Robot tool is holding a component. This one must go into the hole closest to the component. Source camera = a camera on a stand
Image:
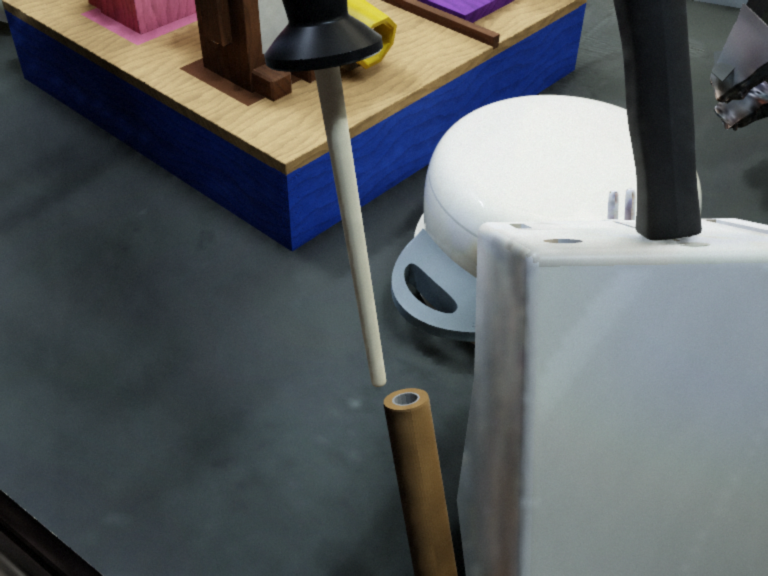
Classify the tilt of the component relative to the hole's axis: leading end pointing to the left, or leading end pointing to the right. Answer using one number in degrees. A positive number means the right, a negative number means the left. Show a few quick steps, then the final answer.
Leading end at [379, 384]
50 mm back along its center line: [346, 188]
If it were straight, that would be at [342, 181]
The difference has a component of 3.2 px to the right
At about 4.6 px/mm, that's 3.2 / 4.6 = 0.7 mm
Its tail end leans asin(0.7 / 50) = 1° that way, so its leading end points to the left
Final answer: -1

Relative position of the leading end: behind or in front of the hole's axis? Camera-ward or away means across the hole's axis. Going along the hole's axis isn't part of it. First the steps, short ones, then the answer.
Leading end at [379, 384], hole at [405, 398]
Gap along the axis ≈ 2.6 mm
Pushed straight in, it lands at [381, 394]
Its miss has a component of 8.9 px away from the viewer
Scale that way ≈ 1.9 px/mm
Offset = 8.9 / 1.9 = 4.7 mm
Final answer: behind

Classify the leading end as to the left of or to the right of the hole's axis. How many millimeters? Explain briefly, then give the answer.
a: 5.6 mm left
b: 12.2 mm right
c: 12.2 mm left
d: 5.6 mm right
Leading end at [379, 384], hole at [405, 398]
Gap along the axis ≈ 2.6 mm
Pushed straight in, it lands at [381, 394]
Its miss has a component of 23.6 px to the left
Scale that way ≈ 4.21 px/mm
Offset = 23.6 / 4.21 = 5.6 mm
Final answer: a

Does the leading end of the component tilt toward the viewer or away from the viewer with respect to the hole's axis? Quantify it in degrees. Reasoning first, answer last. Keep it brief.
If it were straight, the component would be seen about 64° from end-on
It's seen about 58° from end-on
Its tail end leans 64 - 58 = 6° toward the viewer, so its leading end points away from the viewer
Final answer: away, 6°

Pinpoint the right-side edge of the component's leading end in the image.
[386, 383]

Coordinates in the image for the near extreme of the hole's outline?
[407, 404]

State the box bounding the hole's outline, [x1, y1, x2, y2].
[394, 393, 417, 404]

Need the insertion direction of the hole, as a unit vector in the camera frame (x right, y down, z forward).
[0.16, 0.93, 0.34]

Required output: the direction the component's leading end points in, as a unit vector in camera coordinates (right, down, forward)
[0.14, 0.89, 0.43]

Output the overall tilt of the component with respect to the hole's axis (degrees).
6°
